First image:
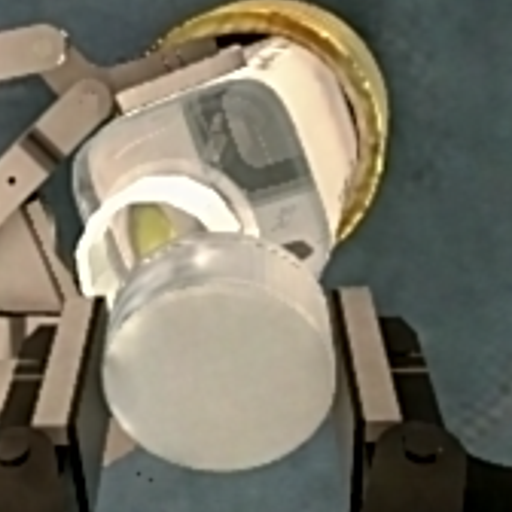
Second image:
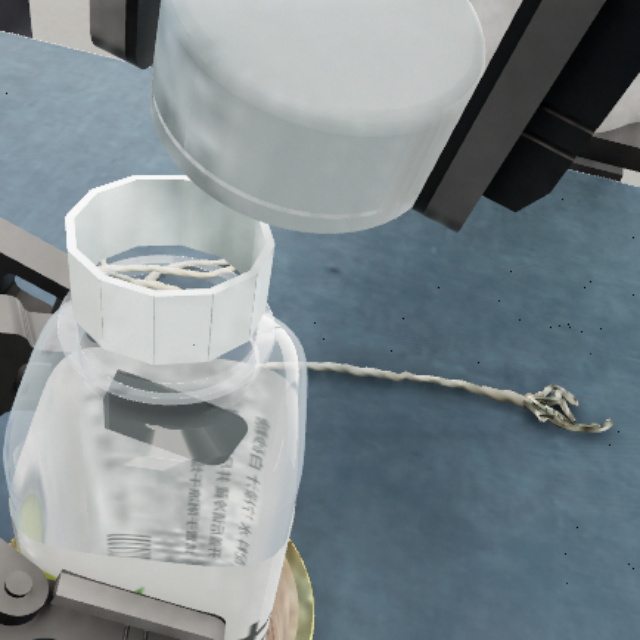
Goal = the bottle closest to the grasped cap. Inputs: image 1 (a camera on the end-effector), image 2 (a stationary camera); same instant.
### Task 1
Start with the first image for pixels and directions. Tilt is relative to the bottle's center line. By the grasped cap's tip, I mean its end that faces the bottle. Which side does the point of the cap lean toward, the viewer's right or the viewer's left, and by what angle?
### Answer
The viewer's left, 10°
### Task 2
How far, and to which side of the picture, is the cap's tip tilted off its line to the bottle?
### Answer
10° to the left
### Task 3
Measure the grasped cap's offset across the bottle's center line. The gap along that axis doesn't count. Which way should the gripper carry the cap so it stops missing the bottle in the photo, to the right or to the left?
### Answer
It should carry it to the left.
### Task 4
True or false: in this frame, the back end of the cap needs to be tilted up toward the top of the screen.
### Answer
True
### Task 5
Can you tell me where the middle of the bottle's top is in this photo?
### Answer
(153, 269)
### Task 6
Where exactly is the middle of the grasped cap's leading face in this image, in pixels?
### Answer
(218, 326)
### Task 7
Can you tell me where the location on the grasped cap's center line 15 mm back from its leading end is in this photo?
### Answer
(217, 373)
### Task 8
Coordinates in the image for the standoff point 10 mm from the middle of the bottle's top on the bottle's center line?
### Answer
(141, 285)
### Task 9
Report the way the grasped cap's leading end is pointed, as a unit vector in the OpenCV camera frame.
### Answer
[0.08, -0.47, 0.88]
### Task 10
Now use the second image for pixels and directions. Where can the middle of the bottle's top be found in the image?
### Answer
(170, 230)
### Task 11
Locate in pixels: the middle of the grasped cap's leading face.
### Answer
(297, 120)
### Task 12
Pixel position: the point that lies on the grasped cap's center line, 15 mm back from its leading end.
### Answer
(326, 24)
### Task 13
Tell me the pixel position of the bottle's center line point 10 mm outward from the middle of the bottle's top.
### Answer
(172, 177)
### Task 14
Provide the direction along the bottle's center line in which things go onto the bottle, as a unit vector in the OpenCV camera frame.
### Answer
[-0.12, 0.67, 0.74]
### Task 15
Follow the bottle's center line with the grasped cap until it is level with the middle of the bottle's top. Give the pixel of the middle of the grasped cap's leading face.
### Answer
(274, 272)
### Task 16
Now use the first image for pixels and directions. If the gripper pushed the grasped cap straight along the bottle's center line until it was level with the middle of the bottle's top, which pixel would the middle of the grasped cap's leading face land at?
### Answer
(242, 279)
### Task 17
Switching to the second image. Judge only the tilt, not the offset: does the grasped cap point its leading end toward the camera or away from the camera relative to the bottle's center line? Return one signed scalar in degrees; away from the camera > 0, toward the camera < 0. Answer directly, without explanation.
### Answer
13
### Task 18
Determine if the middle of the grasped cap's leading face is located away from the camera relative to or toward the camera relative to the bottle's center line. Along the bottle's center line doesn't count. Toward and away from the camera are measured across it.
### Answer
toward
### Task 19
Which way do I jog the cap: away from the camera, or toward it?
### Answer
away
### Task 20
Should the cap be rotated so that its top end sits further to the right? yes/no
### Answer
no
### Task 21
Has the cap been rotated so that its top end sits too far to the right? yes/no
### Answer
yes
